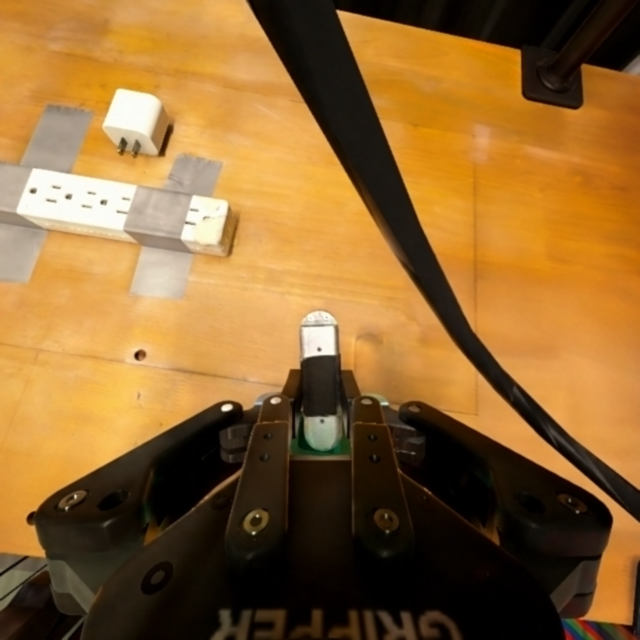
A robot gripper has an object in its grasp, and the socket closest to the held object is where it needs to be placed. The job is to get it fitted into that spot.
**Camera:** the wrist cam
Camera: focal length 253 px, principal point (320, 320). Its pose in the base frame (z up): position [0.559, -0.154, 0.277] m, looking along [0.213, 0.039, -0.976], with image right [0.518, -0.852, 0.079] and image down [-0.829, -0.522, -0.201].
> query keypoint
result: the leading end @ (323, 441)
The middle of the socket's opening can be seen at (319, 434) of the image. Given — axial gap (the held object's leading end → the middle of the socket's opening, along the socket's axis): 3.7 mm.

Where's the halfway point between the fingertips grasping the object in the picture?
(321, 385)
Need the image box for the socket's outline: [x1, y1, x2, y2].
[297, 416, 340, 454]
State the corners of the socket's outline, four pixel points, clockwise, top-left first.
(300, 416), (338, 422), (340, 454), (297, 448)
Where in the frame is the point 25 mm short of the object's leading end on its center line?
(322, 405)
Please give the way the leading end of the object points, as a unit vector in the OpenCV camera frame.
[0.04, 0.99, 0.14]
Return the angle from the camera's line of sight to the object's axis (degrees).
56.4
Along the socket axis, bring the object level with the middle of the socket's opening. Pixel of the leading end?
(322, 445)
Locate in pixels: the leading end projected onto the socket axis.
(320, 430)
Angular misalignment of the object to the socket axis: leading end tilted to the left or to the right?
Right
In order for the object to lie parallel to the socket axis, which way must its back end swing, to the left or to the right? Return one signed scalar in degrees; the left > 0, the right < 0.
-13.8
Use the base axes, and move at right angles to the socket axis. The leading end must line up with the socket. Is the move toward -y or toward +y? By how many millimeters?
4.2 mm +y
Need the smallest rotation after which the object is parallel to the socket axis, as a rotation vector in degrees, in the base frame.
[11, -9, -10]
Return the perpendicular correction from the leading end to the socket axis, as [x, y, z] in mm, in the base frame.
[3.4, 4.2, -7.5]
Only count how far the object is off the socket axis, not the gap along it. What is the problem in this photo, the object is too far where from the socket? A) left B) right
B
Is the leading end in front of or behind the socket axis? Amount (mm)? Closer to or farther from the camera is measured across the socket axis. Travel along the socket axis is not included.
8.4 mm in front
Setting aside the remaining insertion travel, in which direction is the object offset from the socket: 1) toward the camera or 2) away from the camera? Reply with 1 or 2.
1
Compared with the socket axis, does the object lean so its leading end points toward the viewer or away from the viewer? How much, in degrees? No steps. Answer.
10.7° toward
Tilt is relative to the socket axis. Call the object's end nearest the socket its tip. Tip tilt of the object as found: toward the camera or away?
As found, the tip is tilted 10.7° toward the camera.
